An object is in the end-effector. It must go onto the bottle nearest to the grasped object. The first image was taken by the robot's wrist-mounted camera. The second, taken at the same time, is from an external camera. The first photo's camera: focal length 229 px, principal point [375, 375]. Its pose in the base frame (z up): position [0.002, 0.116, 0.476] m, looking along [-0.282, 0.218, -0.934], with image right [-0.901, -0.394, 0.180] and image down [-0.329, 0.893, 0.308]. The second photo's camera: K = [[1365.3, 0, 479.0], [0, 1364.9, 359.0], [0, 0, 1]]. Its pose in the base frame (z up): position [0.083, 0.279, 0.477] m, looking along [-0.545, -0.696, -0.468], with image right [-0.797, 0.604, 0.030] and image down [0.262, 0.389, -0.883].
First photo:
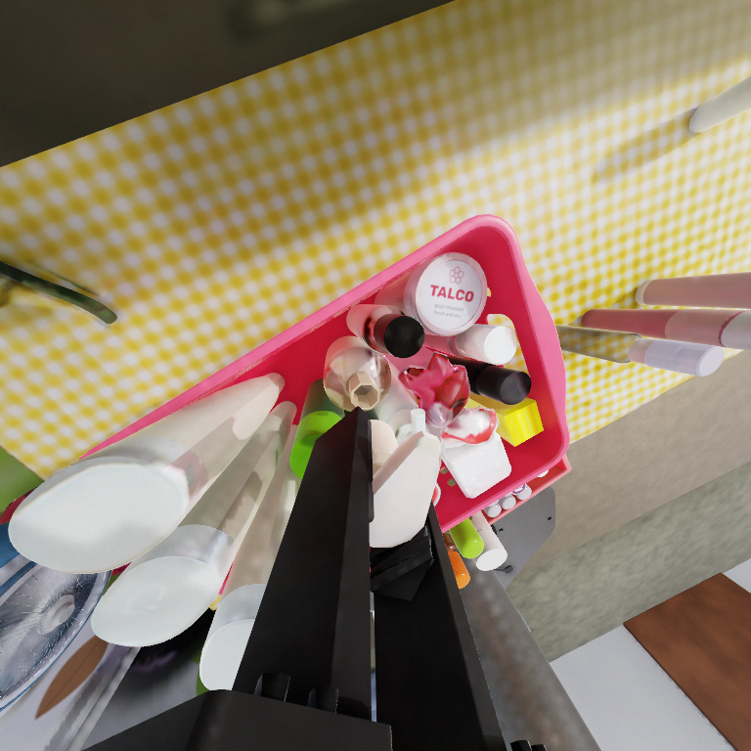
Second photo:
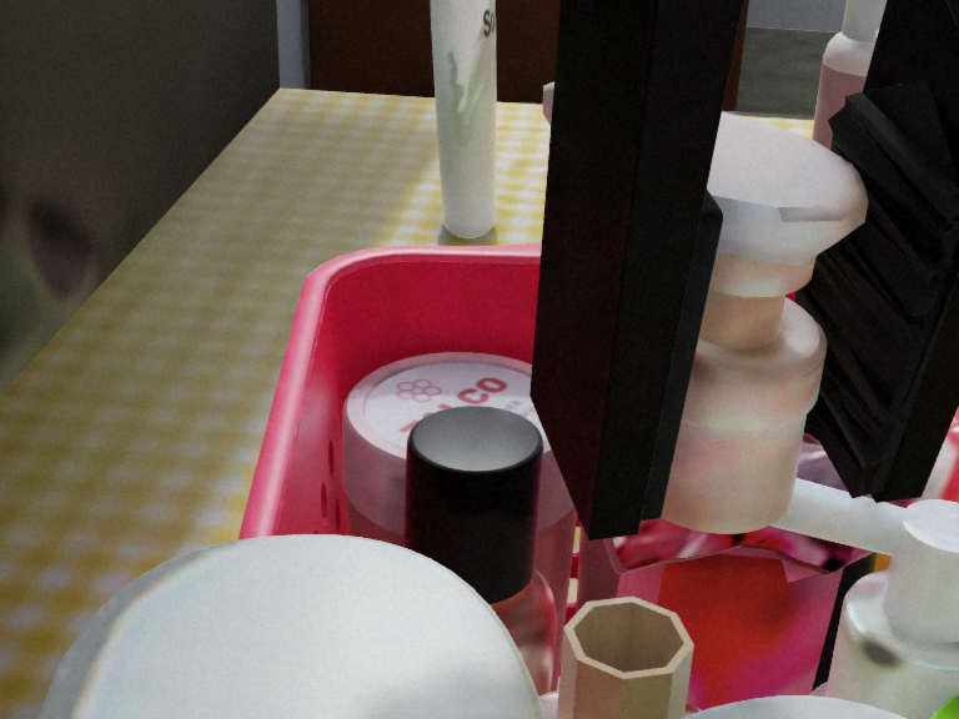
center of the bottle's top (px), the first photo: [365, 396]
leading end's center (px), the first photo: [371, 438]
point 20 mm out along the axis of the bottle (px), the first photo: [370, 410]
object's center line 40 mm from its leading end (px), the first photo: [383, 508]
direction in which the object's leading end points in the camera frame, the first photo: [-0.12, -0.38, 0.92]
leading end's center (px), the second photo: [707, 478]
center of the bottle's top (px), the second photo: [627, 635]
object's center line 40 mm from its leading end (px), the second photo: [757, 222]
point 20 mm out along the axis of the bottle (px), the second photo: [638, 528]
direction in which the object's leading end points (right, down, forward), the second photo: [-0.06, 0.84, 0.54]
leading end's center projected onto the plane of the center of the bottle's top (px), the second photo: [684, 663]
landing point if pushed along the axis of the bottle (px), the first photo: [363, 410]

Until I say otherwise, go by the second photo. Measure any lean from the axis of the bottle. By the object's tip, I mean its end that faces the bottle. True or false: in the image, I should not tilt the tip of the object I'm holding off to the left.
True

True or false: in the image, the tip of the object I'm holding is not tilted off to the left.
False

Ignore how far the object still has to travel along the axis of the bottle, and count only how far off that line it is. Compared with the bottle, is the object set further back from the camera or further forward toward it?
Further forward

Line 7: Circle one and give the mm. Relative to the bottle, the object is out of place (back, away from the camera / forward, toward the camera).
Forward, toward the camera, 4.7 mm

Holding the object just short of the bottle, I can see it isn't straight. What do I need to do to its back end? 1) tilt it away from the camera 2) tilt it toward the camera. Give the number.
1

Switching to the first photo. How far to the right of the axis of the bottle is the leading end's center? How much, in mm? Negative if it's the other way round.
-4.2

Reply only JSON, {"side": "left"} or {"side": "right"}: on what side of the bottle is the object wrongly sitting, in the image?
{"side": "left"}
